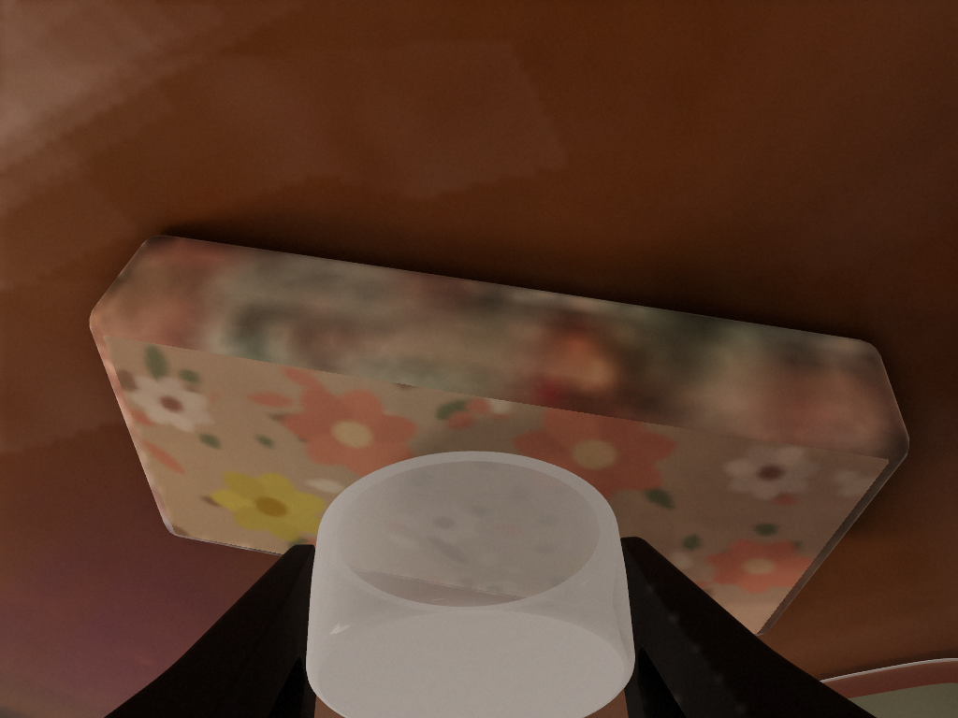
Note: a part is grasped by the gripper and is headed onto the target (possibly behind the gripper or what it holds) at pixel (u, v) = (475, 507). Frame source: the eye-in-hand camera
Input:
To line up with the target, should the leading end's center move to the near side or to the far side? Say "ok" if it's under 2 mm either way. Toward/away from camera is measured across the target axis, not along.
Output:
Near side

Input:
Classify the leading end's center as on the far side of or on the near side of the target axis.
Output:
Far side

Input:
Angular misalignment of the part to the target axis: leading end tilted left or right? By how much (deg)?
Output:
Left, 9°

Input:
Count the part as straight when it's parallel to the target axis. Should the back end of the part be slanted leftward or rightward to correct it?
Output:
It should be slanted leftward.

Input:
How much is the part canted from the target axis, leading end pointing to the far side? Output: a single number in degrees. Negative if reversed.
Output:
1

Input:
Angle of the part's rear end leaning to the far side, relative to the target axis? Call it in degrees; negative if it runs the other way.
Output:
-1

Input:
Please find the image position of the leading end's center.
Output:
[468, 542]

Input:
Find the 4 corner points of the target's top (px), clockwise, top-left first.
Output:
[87, 328], [910, 452], [764, 641], [172, 545]

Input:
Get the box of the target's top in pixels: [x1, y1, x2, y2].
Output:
[87, 328, 910, 641]

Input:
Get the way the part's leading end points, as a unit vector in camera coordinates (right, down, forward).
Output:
[-0.03, -0.70, 0.72]

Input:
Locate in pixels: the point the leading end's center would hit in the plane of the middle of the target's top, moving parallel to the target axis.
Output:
[472, 516]

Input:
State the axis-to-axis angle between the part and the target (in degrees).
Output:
9°
